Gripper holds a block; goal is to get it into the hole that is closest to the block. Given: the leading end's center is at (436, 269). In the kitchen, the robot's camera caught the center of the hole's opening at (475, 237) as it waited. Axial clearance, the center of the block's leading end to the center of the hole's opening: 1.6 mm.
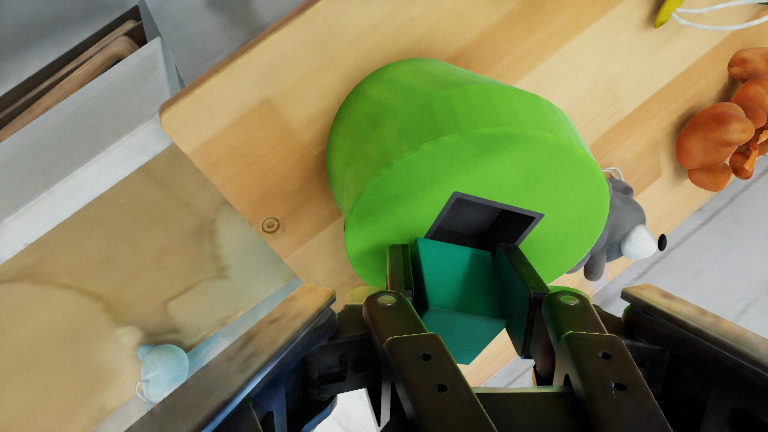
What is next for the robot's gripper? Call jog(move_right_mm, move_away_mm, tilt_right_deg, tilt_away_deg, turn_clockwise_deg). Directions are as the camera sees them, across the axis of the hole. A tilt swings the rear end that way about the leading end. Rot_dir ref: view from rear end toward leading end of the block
jog(15.8, -11.2, -1, 0, 0)
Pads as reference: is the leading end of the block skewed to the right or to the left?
left
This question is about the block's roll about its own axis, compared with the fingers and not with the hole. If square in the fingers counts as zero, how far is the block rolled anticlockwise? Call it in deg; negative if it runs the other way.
-18.2
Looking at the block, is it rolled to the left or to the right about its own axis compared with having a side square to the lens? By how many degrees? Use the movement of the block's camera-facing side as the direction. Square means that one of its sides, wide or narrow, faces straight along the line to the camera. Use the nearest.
32.5° right
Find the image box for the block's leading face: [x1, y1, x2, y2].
[385, 235, 490, 297]
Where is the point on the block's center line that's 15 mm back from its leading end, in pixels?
(443, 303)
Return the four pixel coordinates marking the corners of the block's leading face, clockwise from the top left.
(416, 235), (490, 250), (453, 297), (385, 286)
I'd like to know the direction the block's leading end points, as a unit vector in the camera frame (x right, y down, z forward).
[-0.08, -0.70, 0.70]
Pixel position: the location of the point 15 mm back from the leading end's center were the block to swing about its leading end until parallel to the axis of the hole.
(442, 303)
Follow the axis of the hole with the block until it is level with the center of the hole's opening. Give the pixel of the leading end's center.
(435, 265)
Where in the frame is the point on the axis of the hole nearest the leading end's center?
(476, 240)
